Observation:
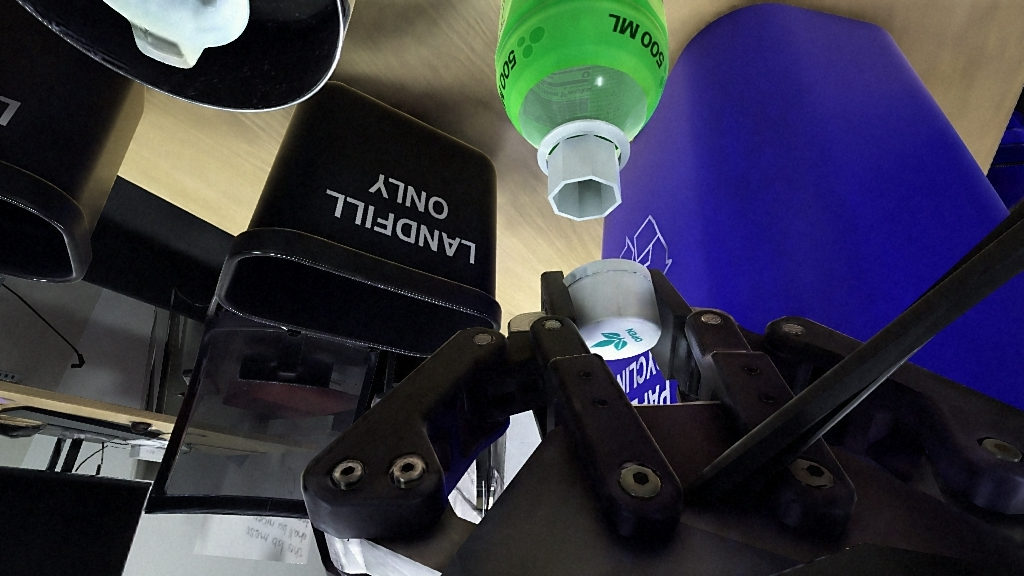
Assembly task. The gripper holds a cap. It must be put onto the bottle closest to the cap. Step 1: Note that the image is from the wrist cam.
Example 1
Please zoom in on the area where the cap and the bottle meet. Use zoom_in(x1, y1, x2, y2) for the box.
zoom_in(480, 150, 740, 410)
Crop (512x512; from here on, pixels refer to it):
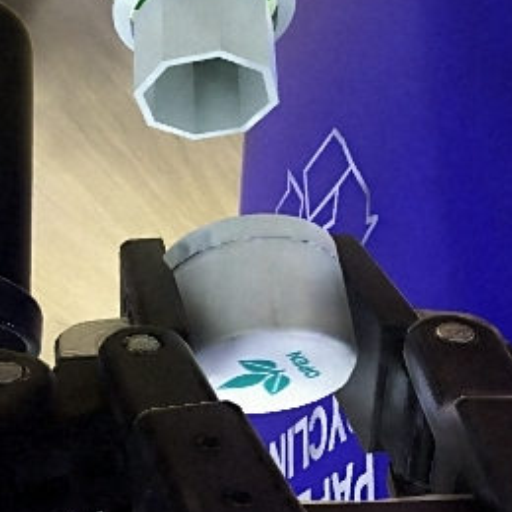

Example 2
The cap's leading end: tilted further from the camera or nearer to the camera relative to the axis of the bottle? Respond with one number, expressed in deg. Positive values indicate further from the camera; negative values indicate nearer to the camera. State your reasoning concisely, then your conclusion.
Leading end at (245, 264)
20 mm back along its center line: (262, 372)
If it were straight, that would be at (251, 377)
The difference has a component of 4.1 px nearer to the camera
At about 2.26 px/mm, that's 4.1 / 2.26 = 1.8 mm
Its back end leans asin(1.8 / 20) = 5° that way, so its leading end points further from the camera
Answer: 5

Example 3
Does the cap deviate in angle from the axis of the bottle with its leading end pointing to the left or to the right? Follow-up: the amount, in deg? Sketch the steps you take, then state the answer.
Leading end at (245, 264)
20 mm back along its center line: (262, 372)
If it were straight, that would be at (251, 377)
The difference has a component of 11.9 px to the right
At about 6.5 px/mm, that's 11.9 / 6.5 = 1.8 mm
Its back end leans asin(1.8 / 20) = 5° that way, so its leading end points to the left
Answer: Left, 5°

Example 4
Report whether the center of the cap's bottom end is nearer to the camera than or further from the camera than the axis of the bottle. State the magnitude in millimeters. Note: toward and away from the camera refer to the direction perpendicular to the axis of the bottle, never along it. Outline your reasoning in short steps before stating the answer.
Leading end at (245, 264), bottle at (206, 98)
Gap along the axis ≈ 25.4 mm
Pushed straight on, it lands at (238, 138)
Its miss has a component of 42.6 px further from the camera
Scale that way ≈ 3.39 px/mm
Offset = 42.6 / 3.39 = 12.6 mm
Answer: Further, 12.6 mm

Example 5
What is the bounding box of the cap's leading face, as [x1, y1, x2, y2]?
[157, 212, 335, 309]

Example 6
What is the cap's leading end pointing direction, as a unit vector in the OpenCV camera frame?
[-0.03, -0.84, 0.54]

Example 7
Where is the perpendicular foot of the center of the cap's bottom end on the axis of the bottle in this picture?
(210, 229)
